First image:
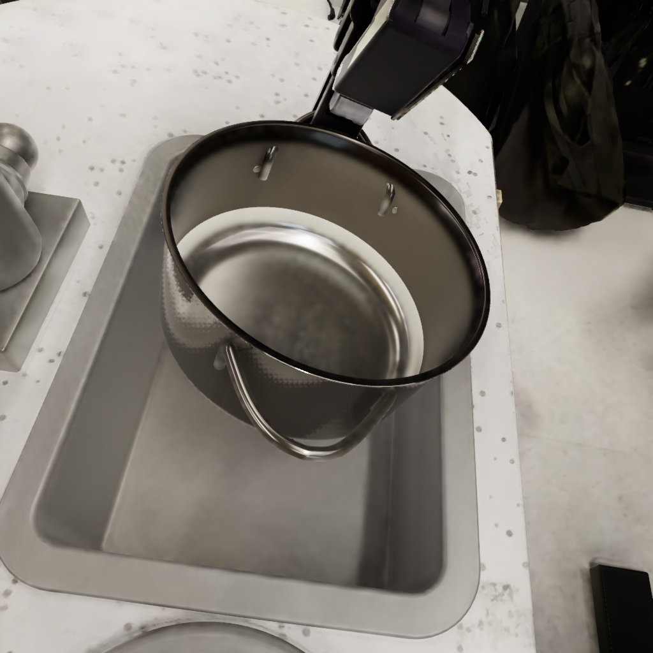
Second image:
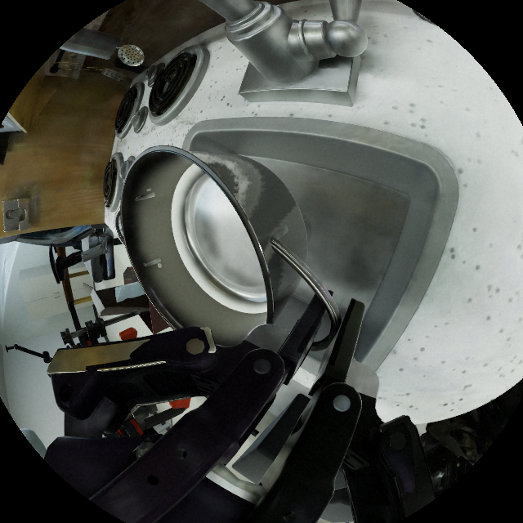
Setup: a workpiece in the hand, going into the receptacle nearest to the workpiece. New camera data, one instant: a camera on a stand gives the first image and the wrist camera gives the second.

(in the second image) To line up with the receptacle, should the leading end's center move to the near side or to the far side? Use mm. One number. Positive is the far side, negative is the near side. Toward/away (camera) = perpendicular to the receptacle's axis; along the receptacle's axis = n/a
-11
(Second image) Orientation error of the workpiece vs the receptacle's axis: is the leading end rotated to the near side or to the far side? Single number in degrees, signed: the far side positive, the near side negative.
-1
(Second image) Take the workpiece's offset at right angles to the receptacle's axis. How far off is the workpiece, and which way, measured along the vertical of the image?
1 mm toward the bottom
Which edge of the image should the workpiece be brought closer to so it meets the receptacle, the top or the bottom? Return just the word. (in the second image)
top
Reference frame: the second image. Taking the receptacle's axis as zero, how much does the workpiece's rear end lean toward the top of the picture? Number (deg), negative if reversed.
-14
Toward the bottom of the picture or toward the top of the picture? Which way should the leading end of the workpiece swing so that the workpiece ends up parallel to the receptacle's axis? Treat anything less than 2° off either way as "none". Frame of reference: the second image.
Down
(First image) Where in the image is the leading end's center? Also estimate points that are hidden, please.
(291,326)
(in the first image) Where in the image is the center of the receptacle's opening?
(280,322)
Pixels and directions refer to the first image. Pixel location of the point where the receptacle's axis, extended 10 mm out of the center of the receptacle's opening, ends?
(281,311)
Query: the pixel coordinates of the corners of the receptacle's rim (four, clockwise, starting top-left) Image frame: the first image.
(176,145), (440,187), (443,599), (21,542)
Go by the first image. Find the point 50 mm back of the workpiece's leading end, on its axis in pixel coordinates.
(328,253)
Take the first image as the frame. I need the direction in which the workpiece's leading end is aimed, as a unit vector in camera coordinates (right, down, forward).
[-0.34, 0.56, 0.75]
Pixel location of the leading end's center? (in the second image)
(235,234)
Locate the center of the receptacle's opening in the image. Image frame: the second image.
(258,231)
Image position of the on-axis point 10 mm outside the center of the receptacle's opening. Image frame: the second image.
(250,231)
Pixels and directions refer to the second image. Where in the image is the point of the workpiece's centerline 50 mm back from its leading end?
(183,261)
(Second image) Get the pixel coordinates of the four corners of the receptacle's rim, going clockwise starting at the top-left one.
(192,132), (444,172), (349,379), (170,265)
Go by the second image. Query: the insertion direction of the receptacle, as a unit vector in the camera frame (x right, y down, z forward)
[0.55, -0.16, 0.82]
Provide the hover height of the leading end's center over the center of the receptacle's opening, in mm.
14 mm
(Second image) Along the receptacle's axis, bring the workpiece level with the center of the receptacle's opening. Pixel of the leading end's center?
(246,233)
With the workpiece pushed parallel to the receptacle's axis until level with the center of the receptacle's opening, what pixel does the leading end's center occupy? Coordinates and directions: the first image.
(289,342)
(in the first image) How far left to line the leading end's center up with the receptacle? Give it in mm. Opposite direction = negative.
5
